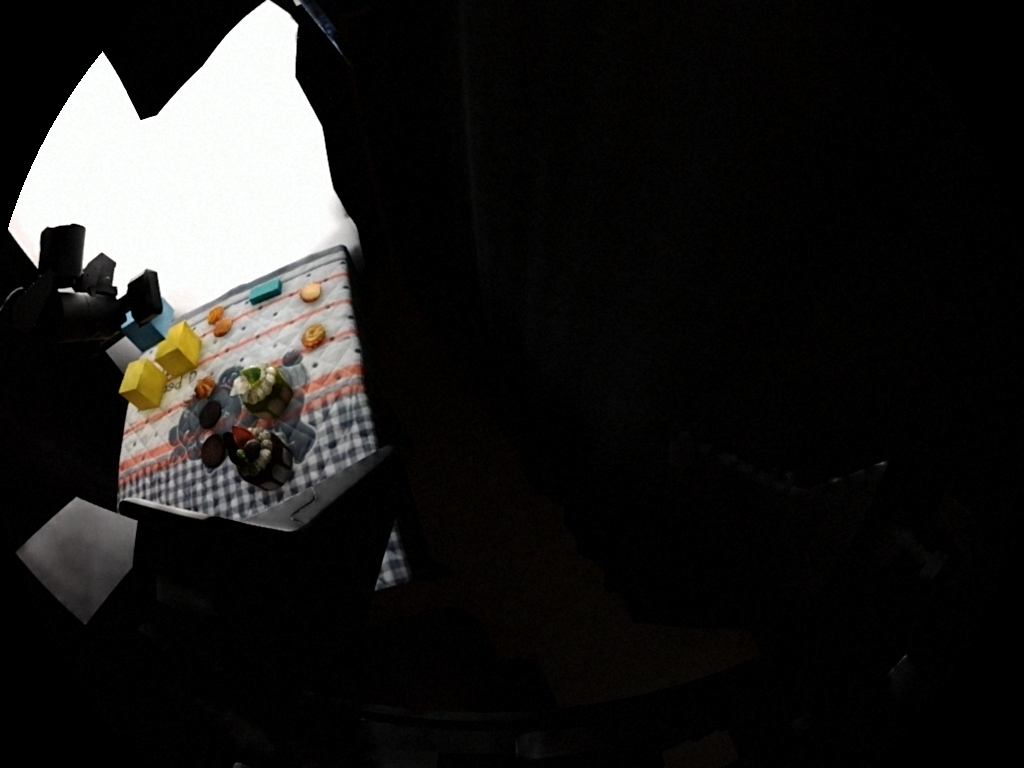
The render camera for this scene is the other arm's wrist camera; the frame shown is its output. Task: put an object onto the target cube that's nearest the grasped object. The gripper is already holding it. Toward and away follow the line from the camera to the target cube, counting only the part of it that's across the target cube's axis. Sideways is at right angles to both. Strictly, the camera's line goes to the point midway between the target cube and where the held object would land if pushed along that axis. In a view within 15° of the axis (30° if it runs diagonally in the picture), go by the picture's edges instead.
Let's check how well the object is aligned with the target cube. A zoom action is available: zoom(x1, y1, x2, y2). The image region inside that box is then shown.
zoom(110, 290, 220, 400)
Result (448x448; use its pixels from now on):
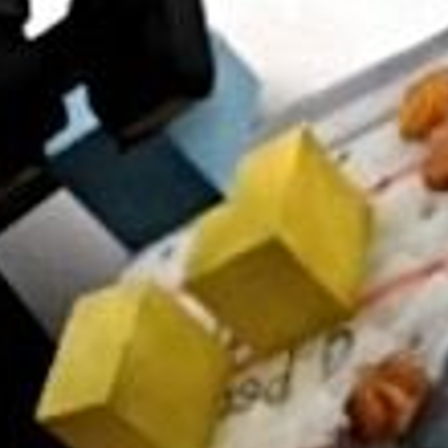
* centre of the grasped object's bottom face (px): x=196, y=169
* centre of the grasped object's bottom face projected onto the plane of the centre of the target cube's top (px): x=245, y=221
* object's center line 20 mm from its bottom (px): x=166, y=137
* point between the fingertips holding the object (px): x=158, y=114
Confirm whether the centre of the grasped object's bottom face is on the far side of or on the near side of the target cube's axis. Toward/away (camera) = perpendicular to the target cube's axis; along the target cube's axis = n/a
near side
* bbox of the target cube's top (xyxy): [178, 121, 305, 287]
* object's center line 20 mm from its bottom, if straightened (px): x=167, y=136
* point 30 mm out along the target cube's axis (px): x=198, y=157
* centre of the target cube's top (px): x=240, y=203
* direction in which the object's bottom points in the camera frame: [-0.03, 0.49, 0.87]
